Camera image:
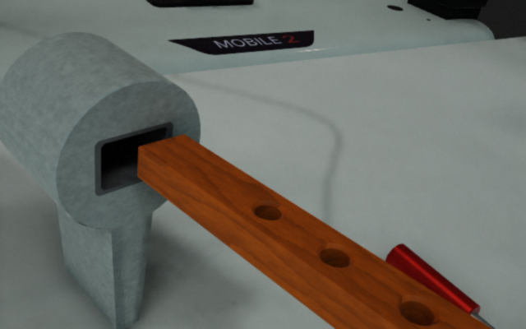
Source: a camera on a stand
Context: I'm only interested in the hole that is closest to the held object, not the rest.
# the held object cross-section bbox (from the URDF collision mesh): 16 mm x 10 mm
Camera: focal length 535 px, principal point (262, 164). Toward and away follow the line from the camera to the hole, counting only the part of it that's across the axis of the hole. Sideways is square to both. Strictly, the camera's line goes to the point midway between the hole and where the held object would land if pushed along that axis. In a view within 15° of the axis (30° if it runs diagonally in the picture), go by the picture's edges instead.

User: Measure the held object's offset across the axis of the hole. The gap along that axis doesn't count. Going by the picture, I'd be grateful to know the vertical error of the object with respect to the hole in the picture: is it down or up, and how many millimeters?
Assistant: Up, 5.3 mm
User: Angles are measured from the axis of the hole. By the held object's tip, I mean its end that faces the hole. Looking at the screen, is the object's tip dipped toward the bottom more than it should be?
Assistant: Yes
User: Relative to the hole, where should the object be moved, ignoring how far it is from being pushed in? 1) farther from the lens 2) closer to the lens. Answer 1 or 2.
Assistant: 2
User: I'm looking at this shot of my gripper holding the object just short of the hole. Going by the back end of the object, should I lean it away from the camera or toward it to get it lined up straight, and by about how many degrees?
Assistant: Away from the camera, 2°
